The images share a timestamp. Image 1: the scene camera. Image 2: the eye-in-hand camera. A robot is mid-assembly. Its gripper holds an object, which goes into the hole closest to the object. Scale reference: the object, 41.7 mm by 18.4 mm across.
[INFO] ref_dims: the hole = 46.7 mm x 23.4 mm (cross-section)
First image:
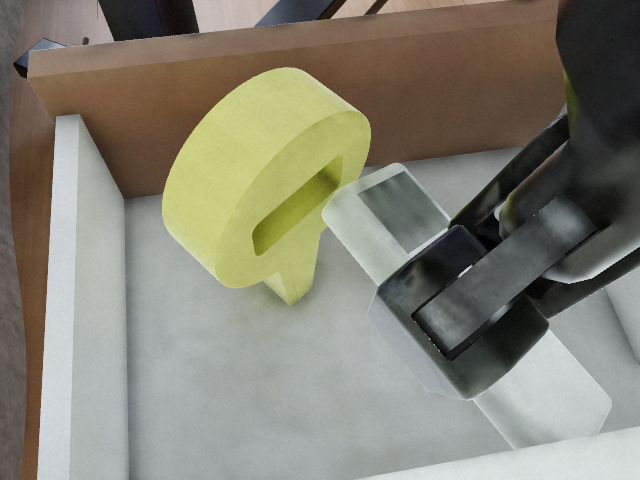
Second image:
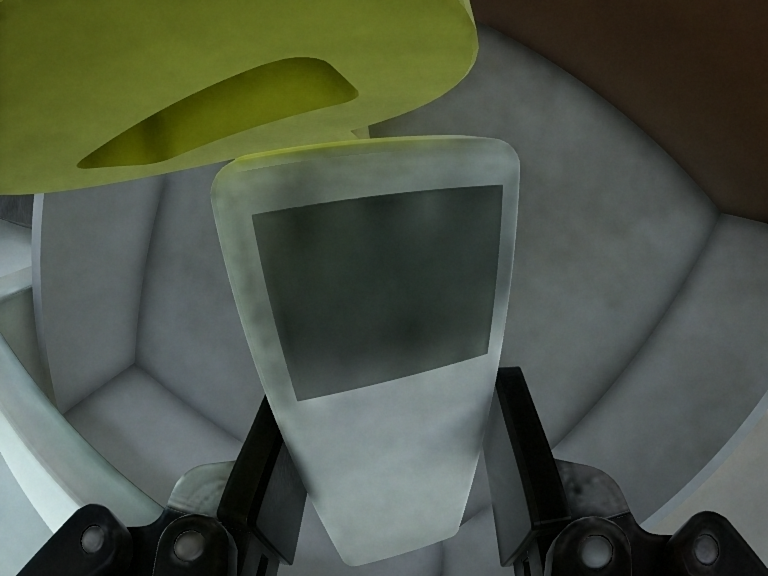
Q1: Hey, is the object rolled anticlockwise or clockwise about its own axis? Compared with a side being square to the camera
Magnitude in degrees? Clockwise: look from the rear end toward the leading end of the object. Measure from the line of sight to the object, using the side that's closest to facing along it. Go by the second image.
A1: 14° clockwise

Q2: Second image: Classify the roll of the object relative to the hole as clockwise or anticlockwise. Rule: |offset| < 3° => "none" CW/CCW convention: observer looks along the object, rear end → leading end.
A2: clockwise

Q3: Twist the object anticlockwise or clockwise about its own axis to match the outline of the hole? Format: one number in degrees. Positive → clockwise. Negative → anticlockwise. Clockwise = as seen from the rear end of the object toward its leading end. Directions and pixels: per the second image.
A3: -26

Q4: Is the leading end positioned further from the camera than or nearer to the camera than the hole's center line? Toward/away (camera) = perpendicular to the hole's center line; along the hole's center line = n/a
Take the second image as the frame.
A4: nearer

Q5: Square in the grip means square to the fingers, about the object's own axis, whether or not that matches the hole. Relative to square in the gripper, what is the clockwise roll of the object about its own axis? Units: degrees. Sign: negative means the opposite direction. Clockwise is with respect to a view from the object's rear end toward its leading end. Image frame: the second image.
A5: 20

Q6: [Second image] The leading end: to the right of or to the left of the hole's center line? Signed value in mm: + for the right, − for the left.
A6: 23.3

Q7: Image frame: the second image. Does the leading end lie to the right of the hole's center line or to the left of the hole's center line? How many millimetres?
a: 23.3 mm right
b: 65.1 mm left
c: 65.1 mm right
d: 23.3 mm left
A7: a

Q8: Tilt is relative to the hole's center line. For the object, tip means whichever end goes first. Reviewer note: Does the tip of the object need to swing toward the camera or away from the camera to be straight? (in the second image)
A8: The tip needs to swing 12° away from the camera.

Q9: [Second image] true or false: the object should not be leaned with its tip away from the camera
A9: false
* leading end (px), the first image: (358, 185)
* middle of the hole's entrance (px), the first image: (299, 205)
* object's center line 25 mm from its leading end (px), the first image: (400, 233)
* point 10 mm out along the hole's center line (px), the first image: (318, 221)
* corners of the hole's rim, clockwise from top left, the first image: (250, 229), (343, 150), (340, 185), (256, 259)
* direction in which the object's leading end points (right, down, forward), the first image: [-0.62, -0.76, 0.19]
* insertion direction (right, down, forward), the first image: [-0.72, -0.62, 0.31]
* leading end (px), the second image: (366, 140)
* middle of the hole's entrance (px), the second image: (202, 124)
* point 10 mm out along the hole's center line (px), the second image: (210, 186)
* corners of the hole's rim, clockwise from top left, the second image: (66, 170), (312, 48), (366, 98), (157, 164)
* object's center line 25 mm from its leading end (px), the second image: (378, 300)
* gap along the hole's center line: 8.3 mm
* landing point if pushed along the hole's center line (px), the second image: (358, 84)
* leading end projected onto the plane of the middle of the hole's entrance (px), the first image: (343, 172)
